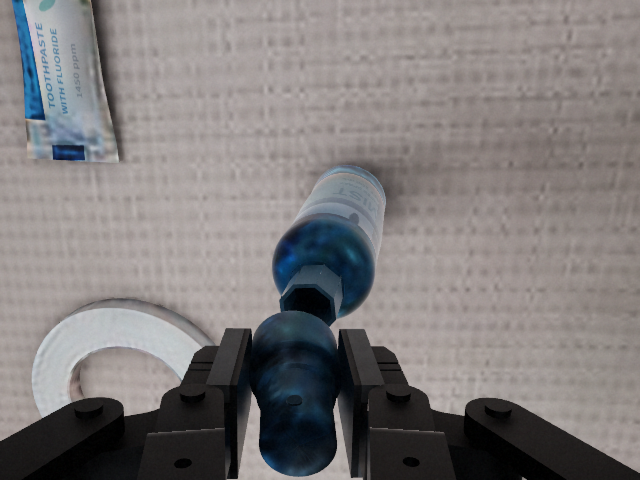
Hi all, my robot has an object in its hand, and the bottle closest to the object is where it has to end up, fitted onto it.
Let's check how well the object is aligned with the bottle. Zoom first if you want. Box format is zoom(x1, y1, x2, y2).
zoom(160, 220, 420, 480)
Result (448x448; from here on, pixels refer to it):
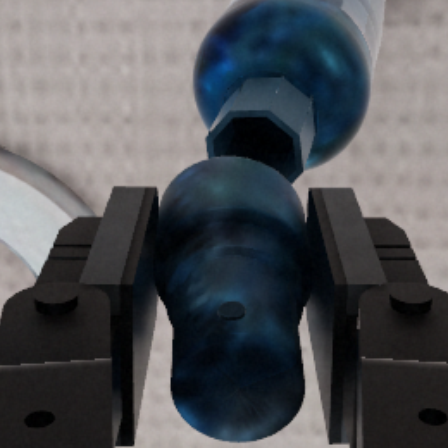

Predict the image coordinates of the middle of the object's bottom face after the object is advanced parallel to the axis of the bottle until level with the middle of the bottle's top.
[251, 167]

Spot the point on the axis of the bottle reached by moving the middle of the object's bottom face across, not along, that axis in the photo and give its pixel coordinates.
[234, 206]

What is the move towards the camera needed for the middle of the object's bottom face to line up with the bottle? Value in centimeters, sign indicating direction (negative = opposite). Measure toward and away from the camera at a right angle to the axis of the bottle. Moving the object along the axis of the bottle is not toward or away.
0.23

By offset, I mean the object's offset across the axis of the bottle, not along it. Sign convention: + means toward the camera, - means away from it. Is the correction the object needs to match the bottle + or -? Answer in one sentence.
The correction is +.

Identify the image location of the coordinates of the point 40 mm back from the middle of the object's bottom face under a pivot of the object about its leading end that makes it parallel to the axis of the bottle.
[172, 372]

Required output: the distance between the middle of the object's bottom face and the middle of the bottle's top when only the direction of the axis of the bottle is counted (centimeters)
1.91 cm

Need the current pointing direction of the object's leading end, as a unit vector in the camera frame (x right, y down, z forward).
[-0.03, -0.35, 0.94]

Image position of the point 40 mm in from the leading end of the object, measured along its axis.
[229, 381]

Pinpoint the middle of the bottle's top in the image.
[254, 155]

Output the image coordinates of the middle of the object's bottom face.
[231, 218]

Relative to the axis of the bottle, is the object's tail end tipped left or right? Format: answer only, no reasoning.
right
